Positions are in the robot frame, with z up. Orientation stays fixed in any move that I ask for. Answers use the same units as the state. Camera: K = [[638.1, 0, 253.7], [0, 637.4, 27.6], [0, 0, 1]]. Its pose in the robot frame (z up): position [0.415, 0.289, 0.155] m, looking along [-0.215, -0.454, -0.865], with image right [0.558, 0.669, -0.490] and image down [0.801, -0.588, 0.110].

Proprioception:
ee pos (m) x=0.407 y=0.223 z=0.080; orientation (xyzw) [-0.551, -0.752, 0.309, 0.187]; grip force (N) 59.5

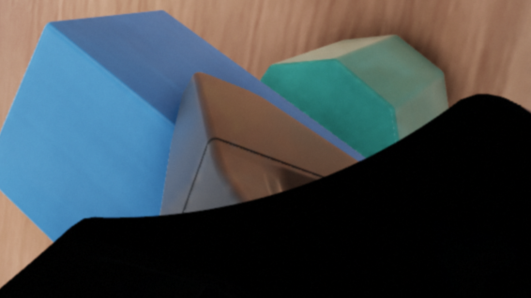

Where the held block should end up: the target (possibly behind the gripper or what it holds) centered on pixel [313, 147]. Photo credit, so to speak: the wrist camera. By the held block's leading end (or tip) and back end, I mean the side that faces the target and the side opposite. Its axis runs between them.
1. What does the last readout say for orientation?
[-0.551, -0.752, 0.309, 0.187]
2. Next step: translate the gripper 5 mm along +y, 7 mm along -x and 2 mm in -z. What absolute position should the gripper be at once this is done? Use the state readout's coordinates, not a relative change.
x=0.400 y=0.228 z=0.078
